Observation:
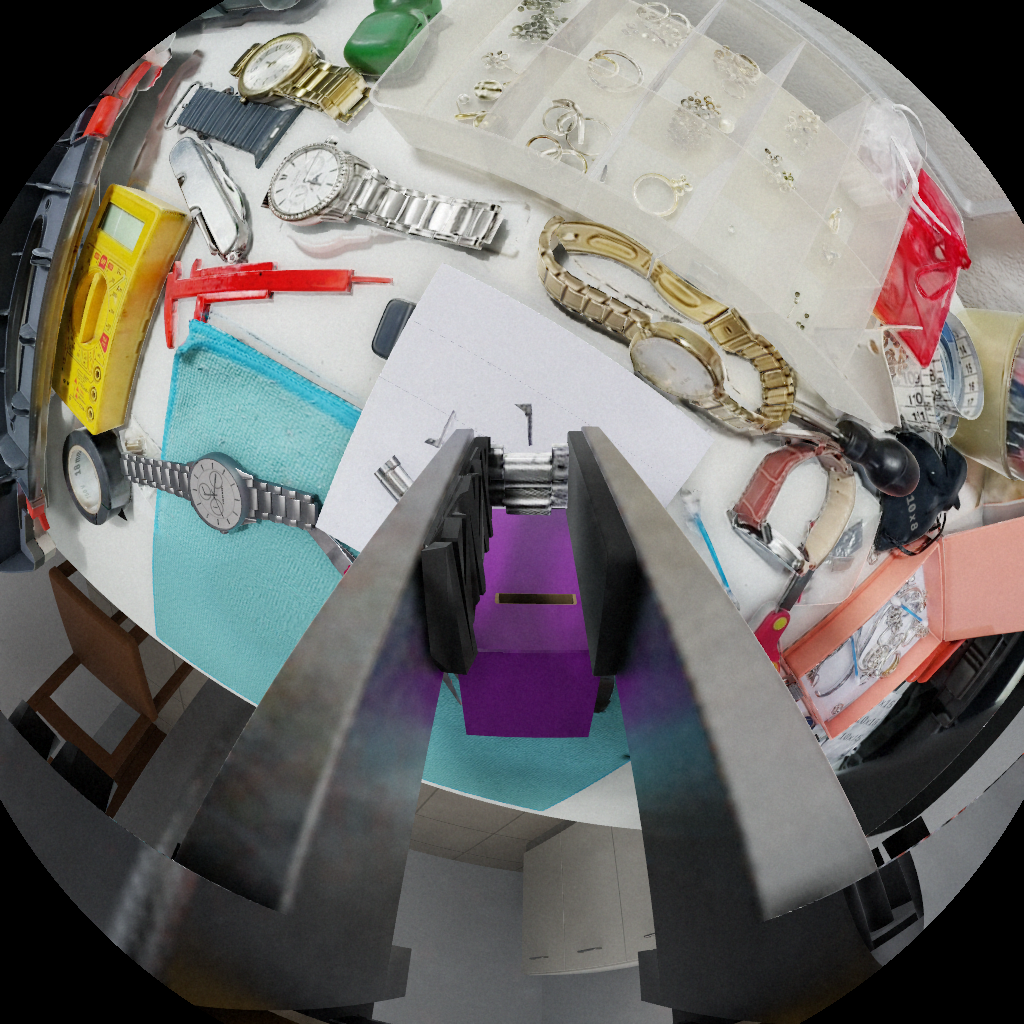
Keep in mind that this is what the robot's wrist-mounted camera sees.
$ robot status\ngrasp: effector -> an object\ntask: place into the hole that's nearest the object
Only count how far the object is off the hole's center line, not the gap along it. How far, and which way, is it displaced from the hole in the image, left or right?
2 mm left
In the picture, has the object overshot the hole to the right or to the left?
It has overshot to the left.
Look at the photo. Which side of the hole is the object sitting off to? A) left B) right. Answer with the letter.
A
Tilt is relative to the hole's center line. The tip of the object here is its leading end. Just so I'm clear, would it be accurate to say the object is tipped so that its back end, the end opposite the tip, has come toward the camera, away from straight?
Yes
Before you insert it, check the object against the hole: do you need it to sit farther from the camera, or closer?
Farther
